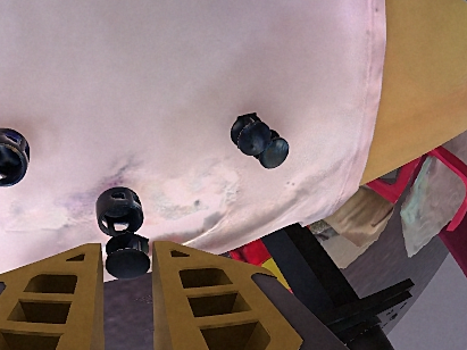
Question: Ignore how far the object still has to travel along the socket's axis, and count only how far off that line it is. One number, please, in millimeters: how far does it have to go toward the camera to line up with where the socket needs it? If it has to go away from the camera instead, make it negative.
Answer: -3.3 mm

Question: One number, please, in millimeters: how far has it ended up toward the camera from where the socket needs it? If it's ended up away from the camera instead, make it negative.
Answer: +3.3 mm

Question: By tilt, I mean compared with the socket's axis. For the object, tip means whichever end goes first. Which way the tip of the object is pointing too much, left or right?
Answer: It points too much to the right.
